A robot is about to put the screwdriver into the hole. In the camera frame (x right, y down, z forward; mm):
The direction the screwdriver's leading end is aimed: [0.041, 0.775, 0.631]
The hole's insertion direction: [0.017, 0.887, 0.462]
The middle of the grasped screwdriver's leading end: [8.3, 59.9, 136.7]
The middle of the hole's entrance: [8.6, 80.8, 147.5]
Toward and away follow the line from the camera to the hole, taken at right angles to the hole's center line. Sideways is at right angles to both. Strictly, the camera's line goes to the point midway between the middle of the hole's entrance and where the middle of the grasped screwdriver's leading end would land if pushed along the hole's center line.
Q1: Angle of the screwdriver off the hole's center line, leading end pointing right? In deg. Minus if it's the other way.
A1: 1

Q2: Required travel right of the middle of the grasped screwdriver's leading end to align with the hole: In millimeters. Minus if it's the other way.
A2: 0

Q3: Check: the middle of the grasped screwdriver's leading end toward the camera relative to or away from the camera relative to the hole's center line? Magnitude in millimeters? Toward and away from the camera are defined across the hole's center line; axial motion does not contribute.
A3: 0 mm

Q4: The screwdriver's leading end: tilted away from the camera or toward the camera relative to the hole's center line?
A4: Away
